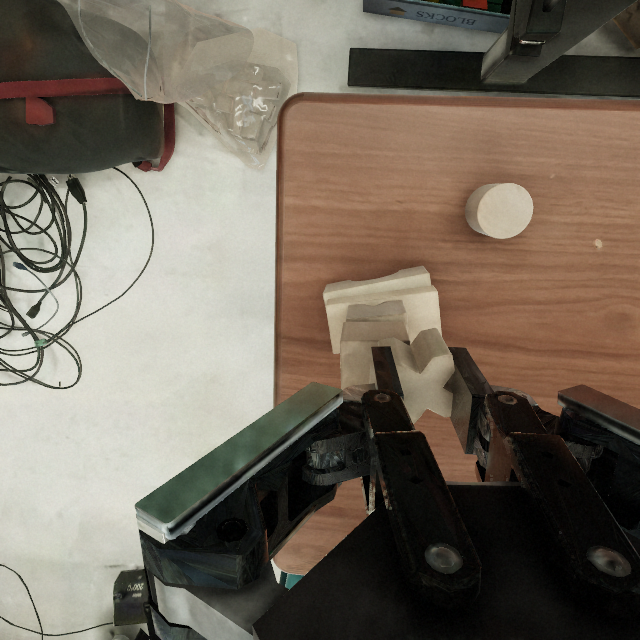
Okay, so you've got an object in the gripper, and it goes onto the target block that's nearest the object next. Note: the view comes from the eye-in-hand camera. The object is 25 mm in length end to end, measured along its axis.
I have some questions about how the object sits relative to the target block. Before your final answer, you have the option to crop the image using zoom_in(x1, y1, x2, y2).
zoom_in(310, 200, 530, 420)
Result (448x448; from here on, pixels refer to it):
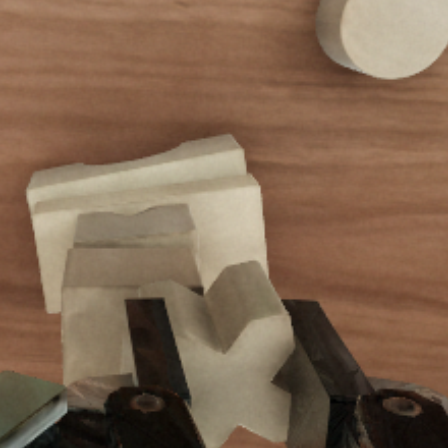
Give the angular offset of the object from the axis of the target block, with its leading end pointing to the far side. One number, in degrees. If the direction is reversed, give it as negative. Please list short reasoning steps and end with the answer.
If it were straight, the object would be seen about 21° from end-on
It's seen about 26° from end-on
Its rear end leans 26 - 21 = 5° to the far side, so its leading end points to the near side
Answer: -5
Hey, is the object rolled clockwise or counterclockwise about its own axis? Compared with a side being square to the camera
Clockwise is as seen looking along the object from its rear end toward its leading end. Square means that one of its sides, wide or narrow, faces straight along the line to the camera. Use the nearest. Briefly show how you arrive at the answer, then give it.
Across its leading end, its midline runs from (150, 340) to (270, 314)
Square to the camera, that would run from (151, 346) to (268, 308)
So it's rolled about 6° clockwise
Answer: clockwise
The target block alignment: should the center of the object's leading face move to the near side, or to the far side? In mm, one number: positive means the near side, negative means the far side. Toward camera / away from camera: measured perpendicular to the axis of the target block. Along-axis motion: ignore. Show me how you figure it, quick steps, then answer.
Leading end at (209, 327), target block at (132, 352)
Gap along the axis ≈ 7.2 mm
Pushed straight on, it lands at (205, 315)
Its miss has a component of 26.9 px to the near side
Scale that way ≈ 4.6 px/mm
Offset = 26.9 / 4.6 = 5.8 mm
Answer: -5.8
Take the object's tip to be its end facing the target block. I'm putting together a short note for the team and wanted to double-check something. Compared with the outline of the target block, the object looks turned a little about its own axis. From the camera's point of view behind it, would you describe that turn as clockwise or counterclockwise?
Counterclockwise
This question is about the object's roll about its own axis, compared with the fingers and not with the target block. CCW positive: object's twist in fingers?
+15°
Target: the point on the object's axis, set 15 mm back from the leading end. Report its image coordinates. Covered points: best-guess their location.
(221, 362)
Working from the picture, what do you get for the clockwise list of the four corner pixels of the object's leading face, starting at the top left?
(136, 286), (259, 258), (280, 367), (162, 393)
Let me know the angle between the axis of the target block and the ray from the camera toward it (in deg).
22
